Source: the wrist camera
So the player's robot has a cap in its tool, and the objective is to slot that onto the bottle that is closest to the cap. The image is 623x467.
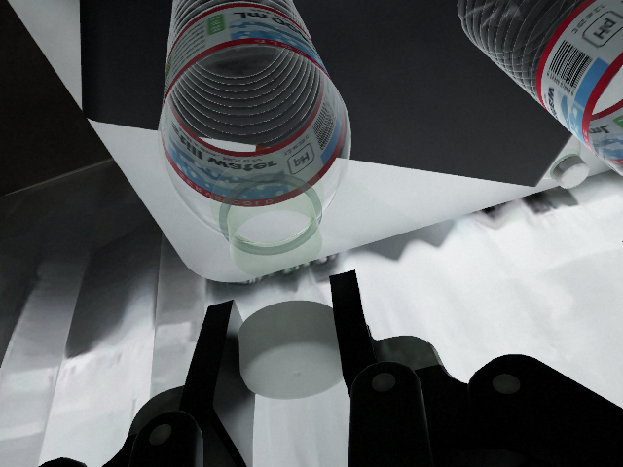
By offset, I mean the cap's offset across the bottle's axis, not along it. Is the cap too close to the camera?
No.

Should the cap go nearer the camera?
Yes

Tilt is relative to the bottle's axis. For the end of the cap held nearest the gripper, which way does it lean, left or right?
left
